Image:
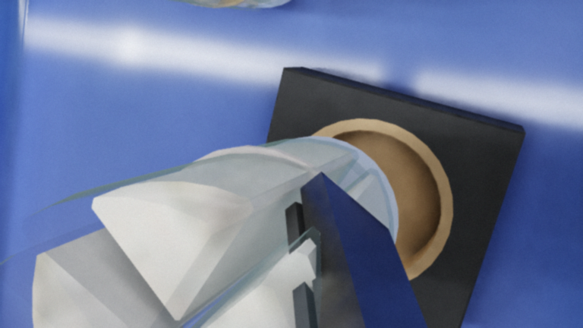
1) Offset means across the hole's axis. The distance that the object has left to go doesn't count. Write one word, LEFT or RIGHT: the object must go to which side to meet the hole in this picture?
RIGHT
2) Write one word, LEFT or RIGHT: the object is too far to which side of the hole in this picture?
LEFT
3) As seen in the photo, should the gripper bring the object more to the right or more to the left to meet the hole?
It should bring it more to the right.
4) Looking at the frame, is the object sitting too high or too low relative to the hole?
Too high
